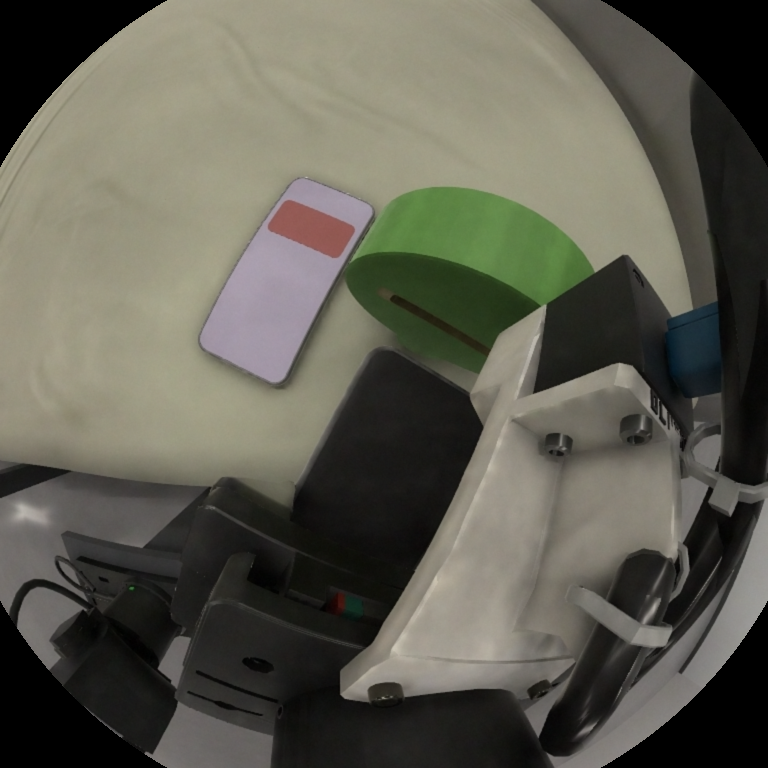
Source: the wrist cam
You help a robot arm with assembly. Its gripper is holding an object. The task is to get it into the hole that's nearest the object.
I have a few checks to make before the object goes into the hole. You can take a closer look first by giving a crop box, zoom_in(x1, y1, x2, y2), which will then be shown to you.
zoom_in(210, 220, 620, 630)
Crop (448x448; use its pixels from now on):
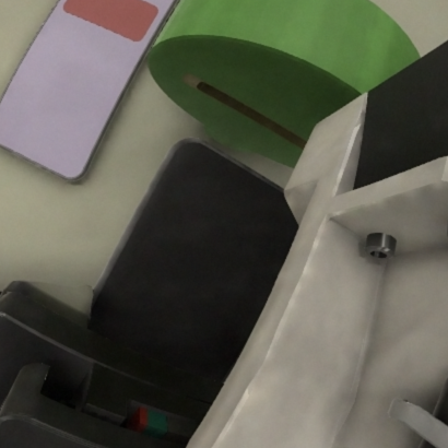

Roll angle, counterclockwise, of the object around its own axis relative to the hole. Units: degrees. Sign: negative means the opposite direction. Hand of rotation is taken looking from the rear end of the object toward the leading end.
0

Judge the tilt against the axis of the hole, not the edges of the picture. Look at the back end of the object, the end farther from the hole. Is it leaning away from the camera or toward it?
Toward it

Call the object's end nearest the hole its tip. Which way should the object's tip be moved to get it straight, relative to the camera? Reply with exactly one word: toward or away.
toward

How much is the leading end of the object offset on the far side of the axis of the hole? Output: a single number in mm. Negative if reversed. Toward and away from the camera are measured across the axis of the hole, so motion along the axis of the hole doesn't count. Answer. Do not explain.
+4

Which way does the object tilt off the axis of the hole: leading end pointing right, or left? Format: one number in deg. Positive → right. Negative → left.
+2

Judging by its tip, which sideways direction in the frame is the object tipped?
Right
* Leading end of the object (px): (253, 171)
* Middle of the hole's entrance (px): (272, 126)
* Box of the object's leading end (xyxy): [190, 133, 311, 204]
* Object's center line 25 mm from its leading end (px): (228, 220)
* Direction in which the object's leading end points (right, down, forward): [0.47, -0.87, 0.12]
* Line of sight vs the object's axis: 77°
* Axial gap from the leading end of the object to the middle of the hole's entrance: 22 mm
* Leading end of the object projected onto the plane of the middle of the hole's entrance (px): (272, 129)
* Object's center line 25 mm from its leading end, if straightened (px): (230, 221)
